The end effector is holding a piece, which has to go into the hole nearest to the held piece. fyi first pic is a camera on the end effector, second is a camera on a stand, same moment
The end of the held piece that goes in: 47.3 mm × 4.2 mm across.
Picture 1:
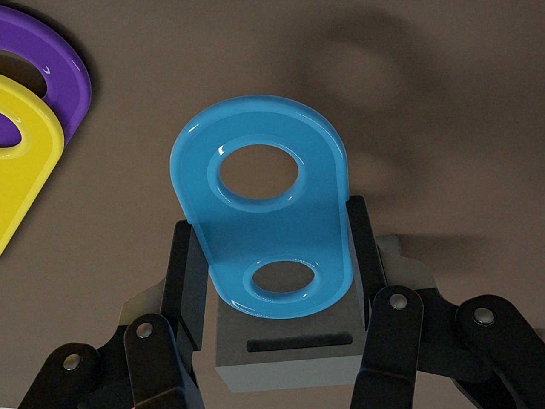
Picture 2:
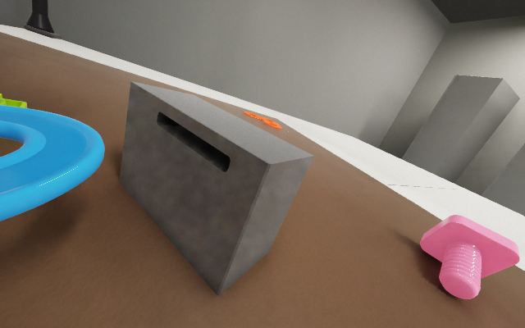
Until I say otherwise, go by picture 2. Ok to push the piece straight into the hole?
Not yet. Tilt the piece's rear end 6.8° toward the top of the picture and 2.3° toward the viewer, pivoting on its leading end. Then push it straight in.
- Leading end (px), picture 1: (292, 314)
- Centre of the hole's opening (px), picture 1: (298, 341)
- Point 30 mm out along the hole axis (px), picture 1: (291, 314)
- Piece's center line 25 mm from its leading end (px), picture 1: (283, 279)
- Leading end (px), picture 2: (98, 136)
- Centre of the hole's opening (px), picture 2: (188, 138)
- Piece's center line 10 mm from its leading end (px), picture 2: (50, 140)
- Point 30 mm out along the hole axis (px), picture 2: (99, 137)
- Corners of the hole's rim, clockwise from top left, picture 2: (158, 110), (231, 158), (226, 173), (156, 123)
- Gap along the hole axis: 30.0 mm
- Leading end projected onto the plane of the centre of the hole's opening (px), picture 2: (187, 137)
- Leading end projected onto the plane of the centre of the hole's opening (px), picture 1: (299, 342)
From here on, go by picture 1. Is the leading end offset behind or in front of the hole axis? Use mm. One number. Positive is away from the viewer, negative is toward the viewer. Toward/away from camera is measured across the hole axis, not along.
-0.3
